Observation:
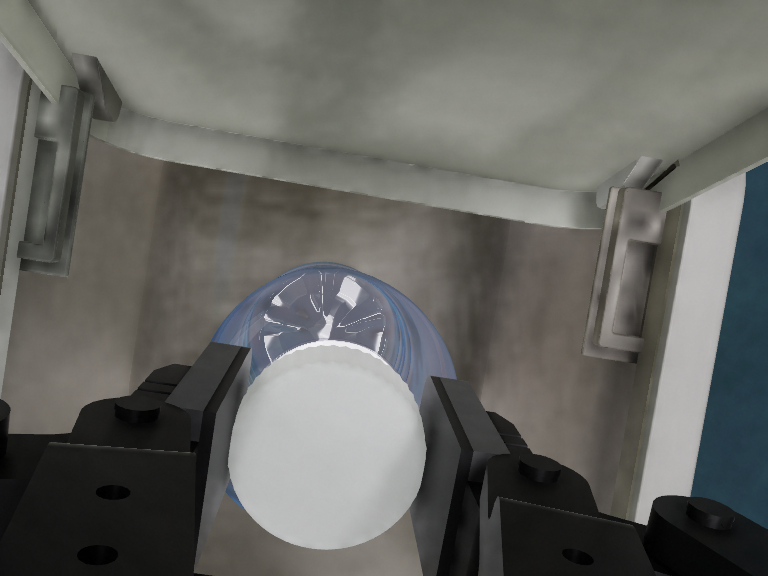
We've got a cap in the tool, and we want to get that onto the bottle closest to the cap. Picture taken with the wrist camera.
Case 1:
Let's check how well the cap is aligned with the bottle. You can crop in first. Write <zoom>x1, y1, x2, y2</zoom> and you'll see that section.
<zoom>170, 236, 510, 576</zoom>
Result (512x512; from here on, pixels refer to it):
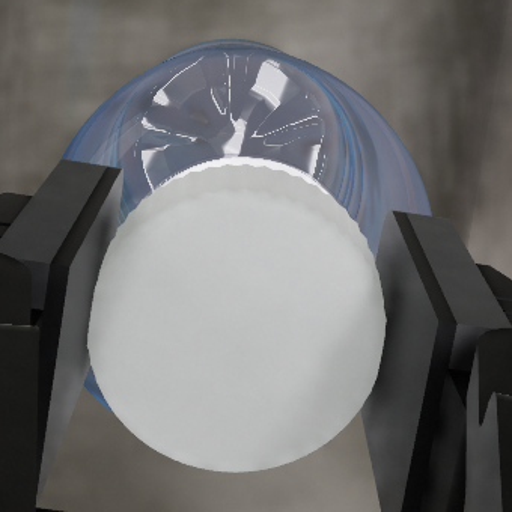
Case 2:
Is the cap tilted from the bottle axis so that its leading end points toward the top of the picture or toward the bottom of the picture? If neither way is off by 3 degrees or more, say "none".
up
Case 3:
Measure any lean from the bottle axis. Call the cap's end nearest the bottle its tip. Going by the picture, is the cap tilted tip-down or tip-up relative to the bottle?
tip-up
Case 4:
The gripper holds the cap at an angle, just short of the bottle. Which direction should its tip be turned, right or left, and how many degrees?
Left, 2 degrees
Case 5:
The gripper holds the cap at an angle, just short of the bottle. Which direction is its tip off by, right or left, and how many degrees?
Right, 2 degrees
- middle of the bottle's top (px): (240, 282)
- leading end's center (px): (239, 300)
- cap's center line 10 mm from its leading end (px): (237, 335)
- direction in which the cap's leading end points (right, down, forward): [-0.05, -0.18, 0.98]
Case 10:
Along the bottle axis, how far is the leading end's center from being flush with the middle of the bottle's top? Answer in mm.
Hard to tell when looking along the axis: about 0 to 14 mm. A look from the side would help.
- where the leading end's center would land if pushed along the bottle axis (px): (238, 283)
